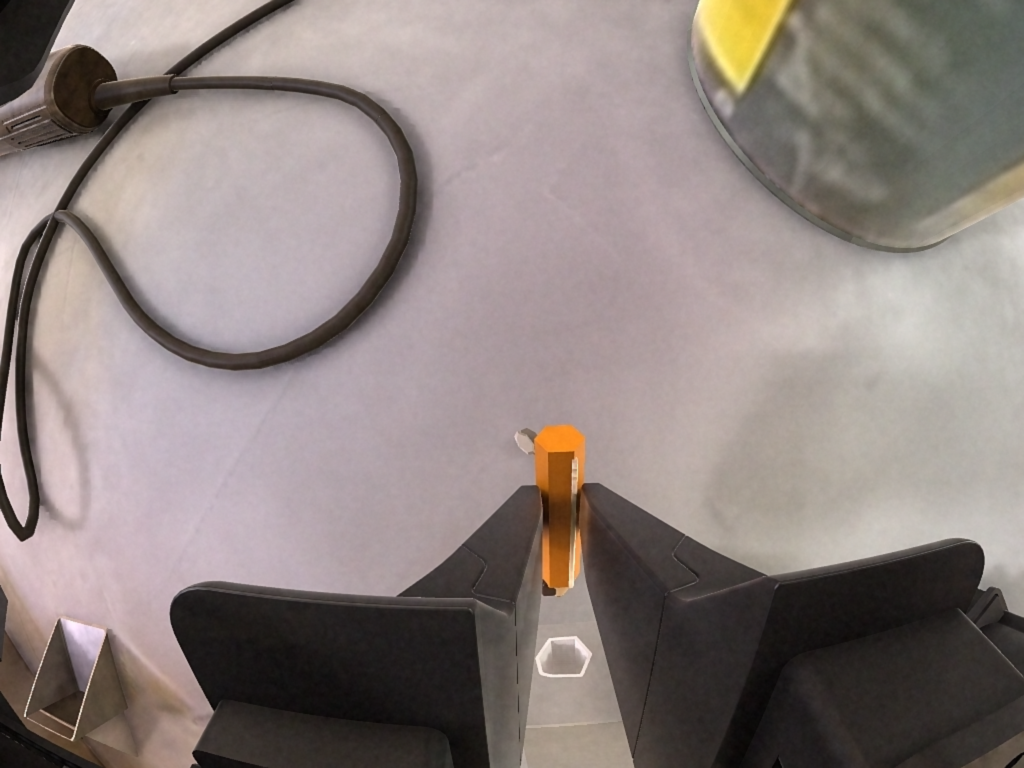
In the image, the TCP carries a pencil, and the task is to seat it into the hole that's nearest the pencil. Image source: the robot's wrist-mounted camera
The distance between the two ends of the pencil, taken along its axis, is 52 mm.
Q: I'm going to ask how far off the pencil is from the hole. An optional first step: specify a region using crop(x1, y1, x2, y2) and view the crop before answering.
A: crop(450, 480, 720, 750)
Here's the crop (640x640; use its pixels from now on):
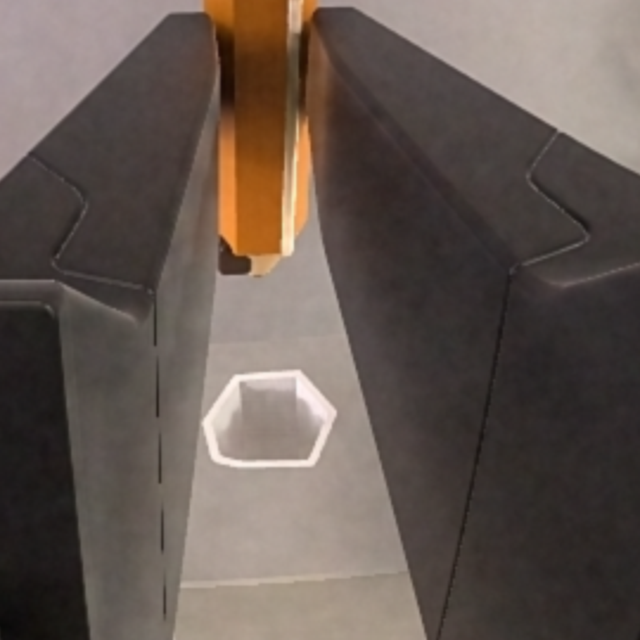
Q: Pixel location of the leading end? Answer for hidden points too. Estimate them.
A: (257, 277)
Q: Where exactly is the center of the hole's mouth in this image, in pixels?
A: (268, 420)
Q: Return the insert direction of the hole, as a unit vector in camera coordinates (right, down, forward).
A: [0.10, 0.91, 0.39]
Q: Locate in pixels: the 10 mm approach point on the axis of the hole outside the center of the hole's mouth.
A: (265, 368)
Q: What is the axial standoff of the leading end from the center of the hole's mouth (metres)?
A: 0.016
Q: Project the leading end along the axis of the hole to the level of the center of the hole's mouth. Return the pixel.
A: (264, 363)
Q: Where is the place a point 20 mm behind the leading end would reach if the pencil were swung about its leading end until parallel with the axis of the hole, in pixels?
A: (247, 143)
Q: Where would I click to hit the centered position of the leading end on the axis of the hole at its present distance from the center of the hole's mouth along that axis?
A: (263, 336)
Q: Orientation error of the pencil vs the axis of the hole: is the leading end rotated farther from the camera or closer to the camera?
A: Farther
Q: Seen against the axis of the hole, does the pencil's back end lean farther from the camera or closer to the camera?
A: Closer
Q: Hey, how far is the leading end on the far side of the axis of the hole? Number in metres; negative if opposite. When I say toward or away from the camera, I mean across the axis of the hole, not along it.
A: 0.009
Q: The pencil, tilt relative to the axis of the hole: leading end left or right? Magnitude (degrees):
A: 3° left
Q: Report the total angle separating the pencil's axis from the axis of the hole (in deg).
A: 8
